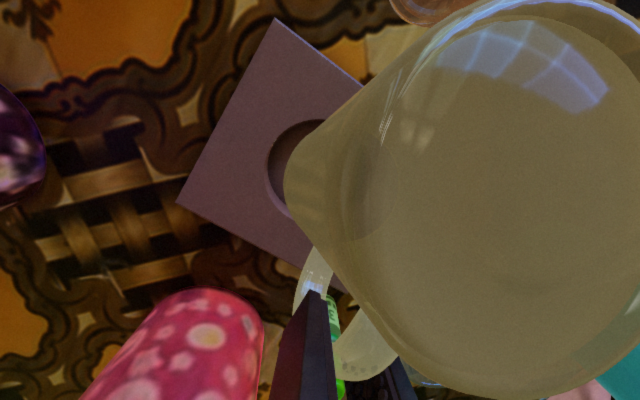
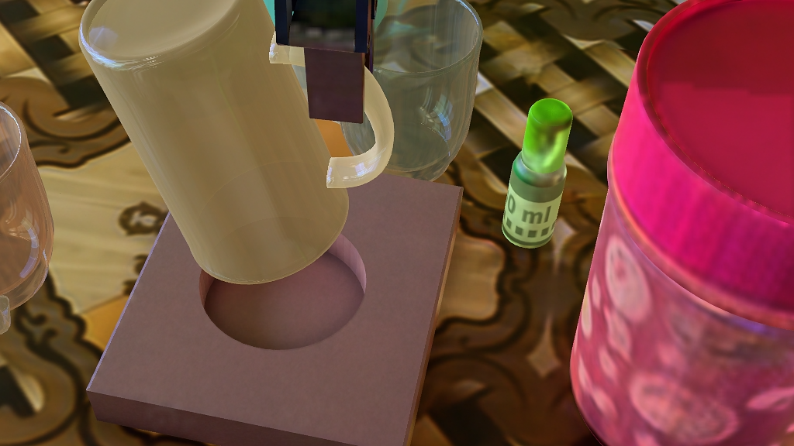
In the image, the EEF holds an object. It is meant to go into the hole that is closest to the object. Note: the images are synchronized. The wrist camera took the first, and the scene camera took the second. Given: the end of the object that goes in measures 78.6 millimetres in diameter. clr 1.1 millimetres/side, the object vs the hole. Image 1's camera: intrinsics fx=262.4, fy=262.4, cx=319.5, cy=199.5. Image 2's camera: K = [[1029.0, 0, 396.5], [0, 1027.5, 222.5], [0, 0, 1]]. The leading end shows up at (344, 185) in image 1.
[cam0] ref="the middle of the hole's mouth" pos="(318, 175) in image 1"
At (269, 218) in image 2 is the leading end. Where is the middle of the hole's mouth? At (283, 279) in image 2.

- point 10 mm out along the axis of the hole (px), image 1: (319, 179)
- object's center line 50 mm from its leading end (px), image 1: (374, 188)
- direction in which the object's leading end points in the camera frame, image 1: [-0.18, -0.09, 0.98]
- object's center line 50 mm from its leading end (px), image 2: (232, 145)
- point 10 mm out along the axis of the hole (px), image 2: (282, 267)
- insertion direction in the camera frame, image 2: [-0.04, 0.64, 0.76]
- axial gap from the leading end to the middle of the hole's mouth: 29.3 mm
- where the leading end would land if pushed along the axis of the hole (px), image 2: (272, 257)
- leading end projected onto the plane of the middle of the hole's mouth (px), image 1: (338, 175)

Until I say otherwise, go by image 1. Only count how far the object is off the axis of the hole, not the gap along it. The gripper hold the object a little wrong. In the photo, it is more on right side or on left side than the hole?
Right side

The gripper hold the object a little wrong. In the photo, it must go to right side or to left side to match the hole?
Left side

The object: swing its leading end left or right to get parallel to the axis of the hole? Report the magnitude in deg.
right, 7°

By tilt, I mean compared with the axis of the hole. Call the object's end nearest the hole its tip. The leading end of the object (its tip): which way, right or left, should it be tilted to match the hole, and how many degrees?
Right, 7°

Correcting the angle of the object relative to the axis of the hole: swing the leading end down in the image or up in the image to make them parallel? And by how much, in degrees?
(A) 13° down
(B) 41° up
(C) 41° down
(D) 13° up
D
